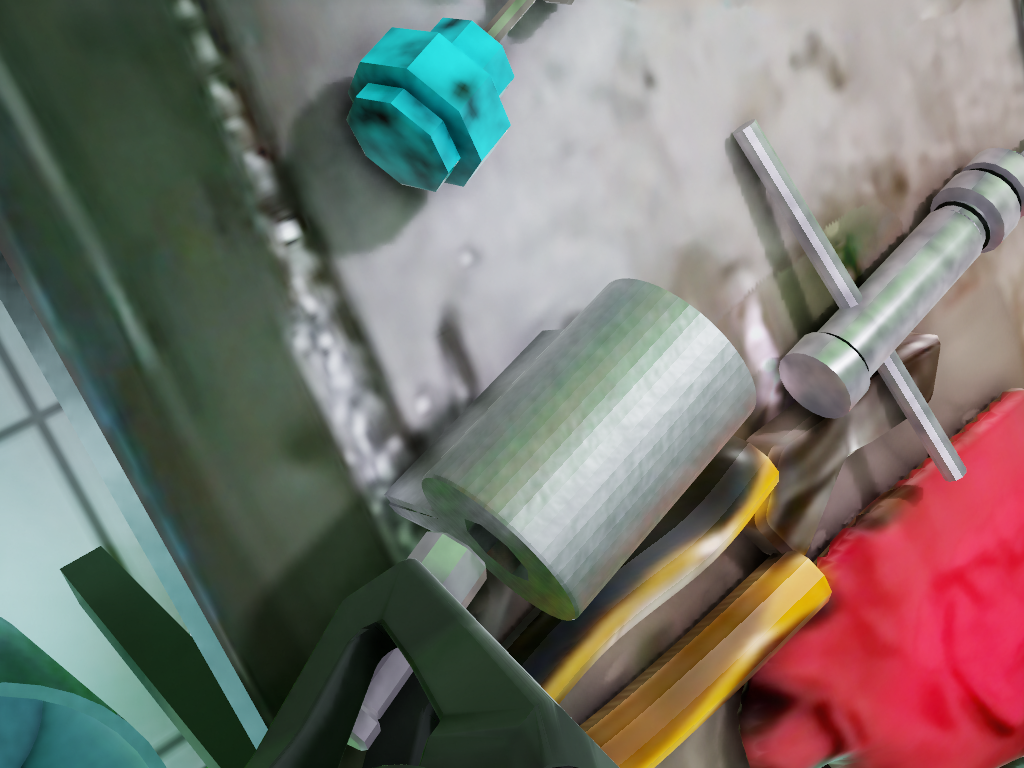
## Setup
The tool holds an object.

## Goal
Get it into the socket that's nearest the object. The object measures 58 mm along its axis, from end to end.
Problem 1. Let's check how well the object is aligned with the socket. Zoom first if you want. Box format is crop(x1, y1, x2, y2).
crop(260, 340, 610, 690)
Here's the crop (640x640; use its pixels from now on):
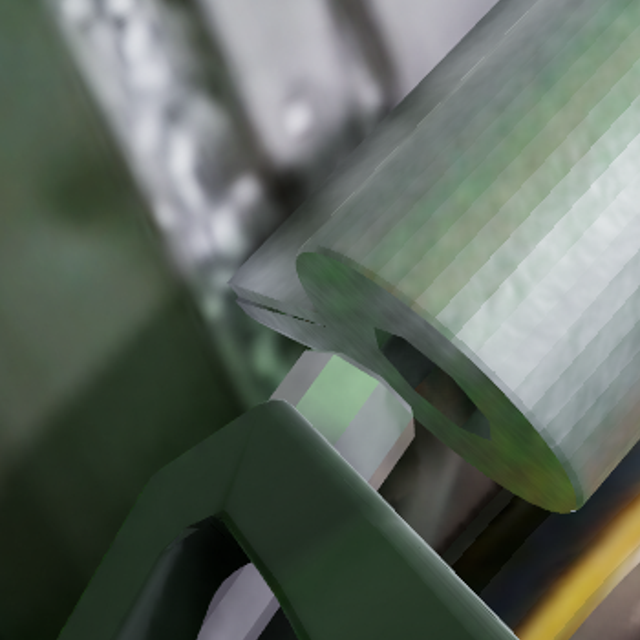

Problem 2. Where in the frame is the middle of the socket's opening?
(432, 384)

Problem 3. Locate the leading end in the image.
(364, 387)

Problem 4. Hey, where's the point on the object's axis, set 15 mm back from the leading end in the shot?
(265, 525)

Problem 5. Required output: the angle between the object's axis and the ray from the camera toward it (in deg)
73

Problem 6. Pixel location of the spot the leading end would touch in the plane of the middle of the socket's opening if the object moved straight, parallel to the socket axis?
(404, 344)

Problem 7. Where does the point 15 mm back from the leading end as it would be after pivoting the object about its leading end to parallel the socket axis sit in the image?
(247, 514)

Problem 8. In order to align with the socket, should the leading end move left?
no

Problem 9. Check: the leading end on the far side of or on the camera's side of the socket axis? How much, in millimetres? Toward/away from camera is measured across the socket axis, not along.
4.2 mm to the camera's side

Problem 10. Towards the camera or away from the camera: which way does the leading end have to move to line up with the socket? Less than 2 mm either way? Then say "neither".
away

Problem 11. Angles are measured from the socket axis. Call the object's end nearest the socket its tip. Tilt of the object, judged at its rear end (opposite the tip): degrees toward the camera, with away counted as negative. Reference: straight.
6°

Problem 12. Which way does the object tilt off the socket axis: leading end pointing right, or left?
left

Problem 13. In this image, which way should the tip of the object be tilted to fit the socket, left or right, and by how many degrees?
Right, 7 degrees

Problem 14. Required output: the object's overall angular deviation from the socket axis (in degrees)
9
